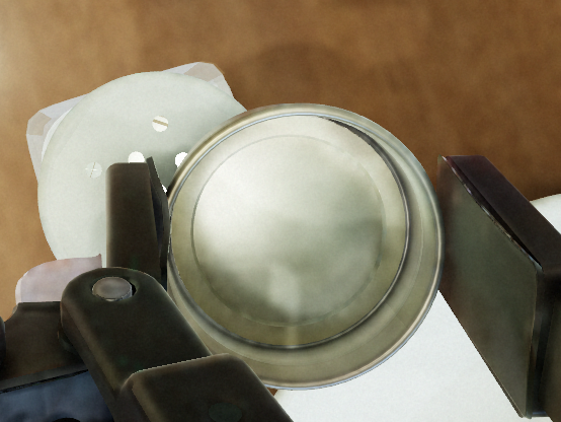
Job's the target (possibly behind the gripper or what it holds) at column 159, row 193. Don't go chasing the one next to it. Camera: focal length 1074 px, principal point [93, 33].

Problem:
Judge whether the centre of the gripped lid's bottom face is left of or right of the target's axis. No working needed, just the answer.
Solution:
Right
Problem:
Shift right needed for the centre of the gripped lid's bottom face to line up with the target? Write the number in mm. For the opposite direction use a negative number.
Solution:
-20.0
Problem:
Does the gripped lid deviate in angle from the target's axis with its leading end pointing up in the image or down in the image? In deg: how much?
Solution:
Up, 11 deg
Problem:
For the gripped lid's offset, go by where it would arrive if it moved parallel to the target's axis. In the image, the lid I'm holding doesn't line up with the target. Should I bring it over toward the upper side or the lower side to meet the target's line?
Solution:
upper
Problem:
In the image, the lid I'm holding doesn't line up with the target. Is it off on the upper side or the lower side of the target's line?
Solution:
lower
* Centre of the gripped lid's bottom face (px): [286, 228]
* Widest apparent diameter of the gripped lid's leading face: 255 px
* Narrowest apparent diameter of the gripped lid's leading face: 246 px
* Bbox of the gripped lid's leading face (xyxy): [159, 102, 413, 351]
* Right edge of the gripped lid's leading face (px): [414, 228]
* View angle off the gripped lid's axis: 19 deg
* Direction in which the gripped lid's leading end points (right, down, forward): [-0.01, -0.10, 0.99]
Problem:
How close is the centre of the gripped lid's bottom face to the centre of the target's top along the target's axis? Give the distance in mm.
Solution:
Can't tell exactly from nearly end-on: probably 1 to 20 mm. A look from the side would settle it.
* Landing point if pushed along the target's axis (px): [280, 225]
